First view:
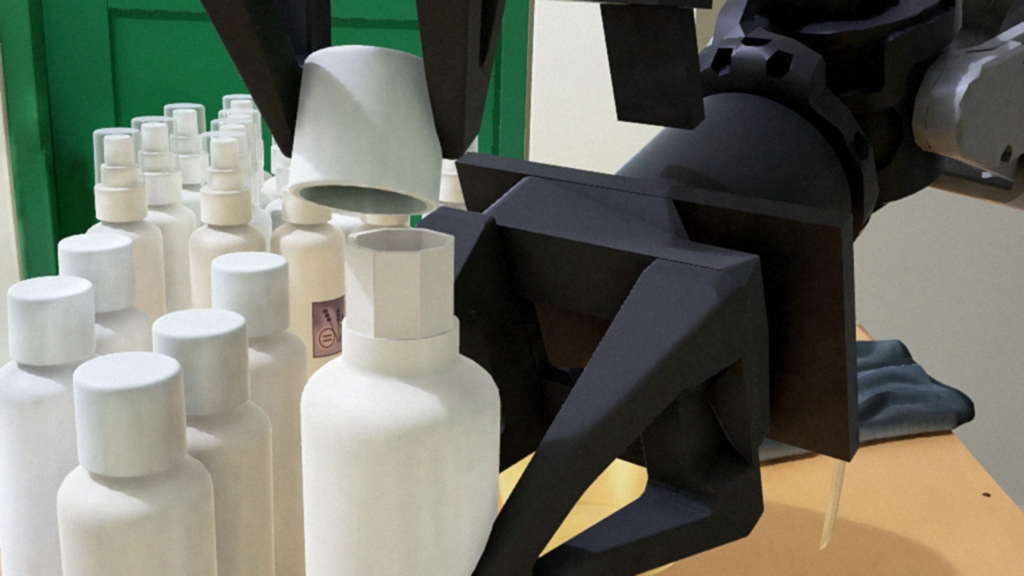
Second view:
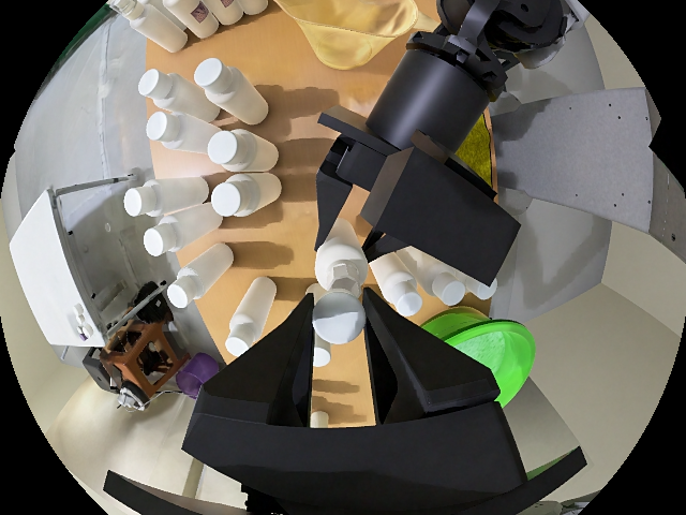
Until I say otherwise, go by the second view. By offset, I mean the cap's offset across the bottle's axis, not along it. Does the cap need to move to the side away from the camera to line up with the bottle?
No
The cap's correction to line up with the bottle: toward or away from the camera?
Toward
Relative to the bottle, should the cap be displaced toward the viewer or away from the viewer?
Toward the viewer
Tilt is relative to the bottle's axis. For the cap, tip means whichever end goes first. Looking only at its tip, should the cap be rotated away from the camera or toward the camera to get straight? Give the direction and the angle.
Toward the camera, 24°
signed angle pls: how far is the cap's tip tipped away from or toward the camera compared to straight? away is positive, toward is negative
+24°
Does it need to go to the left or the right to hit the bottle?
right
